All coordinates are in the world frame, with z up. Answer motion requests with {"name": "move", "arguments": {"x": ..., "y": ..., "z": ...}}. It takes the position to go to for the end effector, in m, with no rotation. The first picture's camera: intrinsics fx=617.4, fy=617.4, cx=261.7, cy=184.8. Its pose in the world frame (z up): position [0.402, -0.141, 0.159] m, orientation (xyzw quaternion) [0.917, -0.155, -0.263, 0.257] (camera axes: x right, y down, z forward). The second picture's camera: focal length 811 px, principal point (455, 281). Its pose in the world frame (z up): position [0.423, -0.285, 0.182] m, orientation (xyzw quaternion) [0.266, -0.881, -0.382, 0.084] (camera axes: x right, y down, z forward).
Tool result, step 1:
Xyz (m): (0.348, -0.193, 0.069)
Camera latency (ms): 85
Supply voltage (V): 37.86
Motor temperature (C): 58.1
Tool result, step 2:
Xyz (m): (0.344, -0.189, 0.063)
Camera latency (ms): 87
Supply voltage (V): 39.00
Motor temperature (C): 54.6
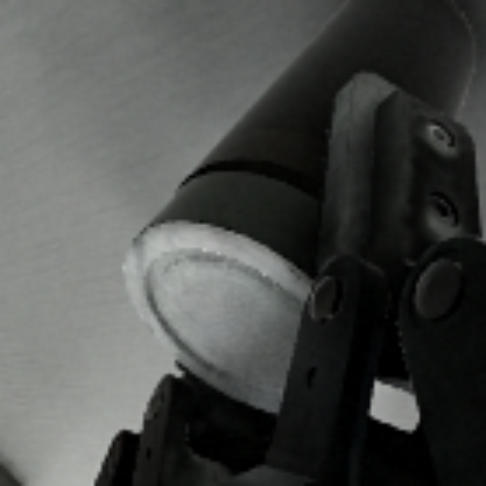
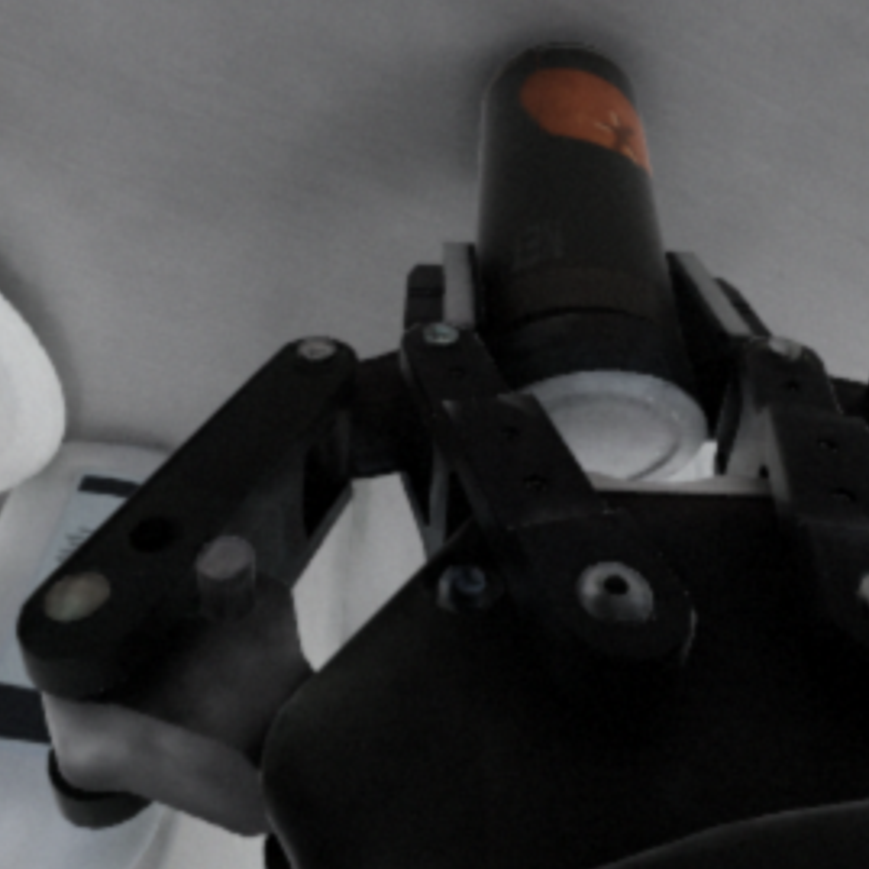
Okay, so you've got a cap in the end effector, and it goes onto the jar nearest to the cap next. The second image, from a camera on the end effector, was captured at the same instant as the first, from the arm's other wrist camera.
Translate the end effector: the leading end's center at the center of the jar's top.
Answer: {"name": "move", "arguments": {"x": 0.344, "y": -0.188, "z": 0.061}}

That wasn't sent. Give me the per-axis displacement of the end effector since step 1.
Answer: (-0.004, 0.004, -0.006)

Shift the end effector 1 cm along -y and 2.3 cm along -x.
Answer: {"name": "move", "arguments": {"x": 0.321, "y": -0.199, "z": 0.063}}

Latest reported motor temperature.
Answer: 54.6 C
